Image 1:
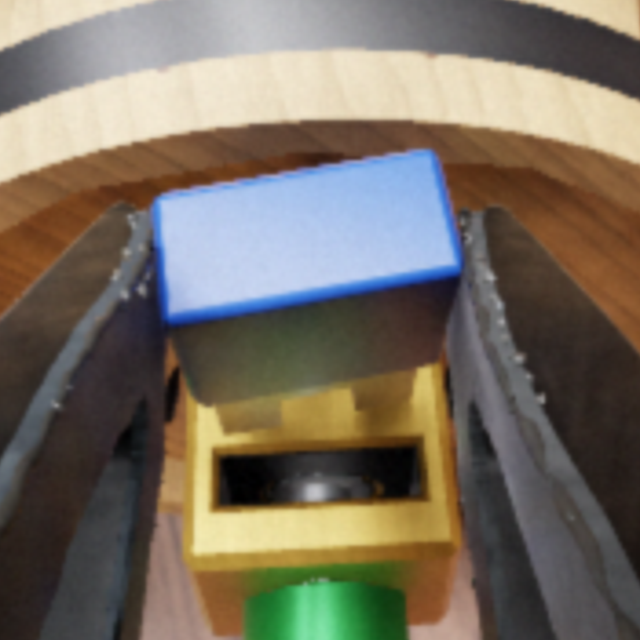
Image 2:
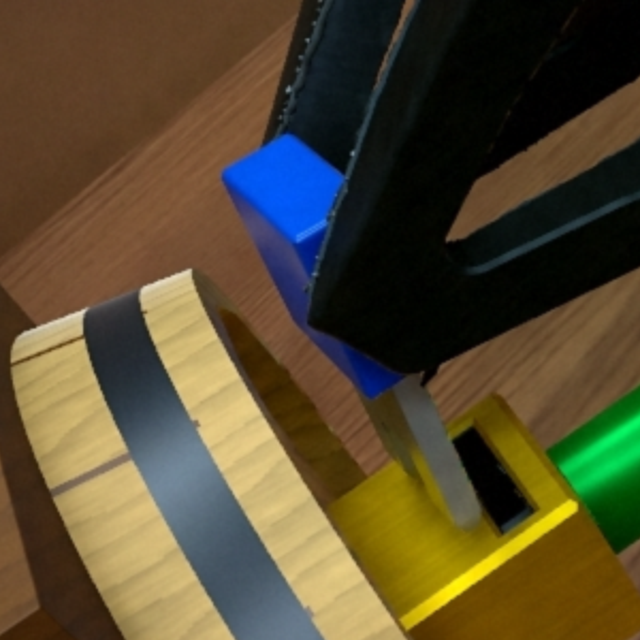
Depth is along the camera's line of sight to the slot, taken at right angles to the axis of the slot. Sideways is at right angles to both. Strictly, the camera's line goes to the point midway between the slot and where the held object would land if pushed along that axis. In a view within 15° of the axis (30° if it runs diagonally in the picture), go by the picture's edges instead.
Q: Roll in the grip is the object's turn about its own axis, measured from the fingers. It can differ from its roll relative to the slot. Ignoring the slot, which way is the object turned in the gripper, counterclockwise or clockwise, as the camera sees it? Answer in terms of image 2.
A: It's turned counterclockwise in the gripper.
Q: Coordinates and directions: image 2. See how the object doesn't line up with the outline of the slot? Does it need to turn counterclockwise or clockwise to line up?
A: clockwise
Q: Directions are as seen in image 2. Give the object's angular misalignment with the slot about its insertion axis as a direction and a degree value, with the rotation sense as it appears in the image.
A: anticlockwise 7 deg
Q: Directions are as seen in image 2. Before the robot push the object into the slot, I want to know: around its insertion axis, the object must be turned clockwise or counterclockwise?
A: Clockwise
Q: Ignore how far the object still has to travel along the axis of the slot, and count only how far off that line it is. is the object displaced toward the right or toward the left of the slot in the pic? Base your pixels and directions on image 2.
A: toward the left
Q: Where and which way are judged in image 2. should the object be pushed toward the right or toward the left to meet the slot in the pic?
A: toward the right
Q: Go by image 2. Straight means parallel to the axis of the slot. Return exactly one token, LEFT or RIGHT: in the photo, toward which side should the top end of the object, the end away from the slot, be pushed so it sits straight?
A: LEFT
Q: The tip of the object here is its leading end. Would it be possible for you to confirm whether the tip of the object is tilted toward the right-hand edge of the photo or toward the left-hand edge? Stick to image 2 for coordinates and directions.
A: It is tilted toward the left-hand edge.
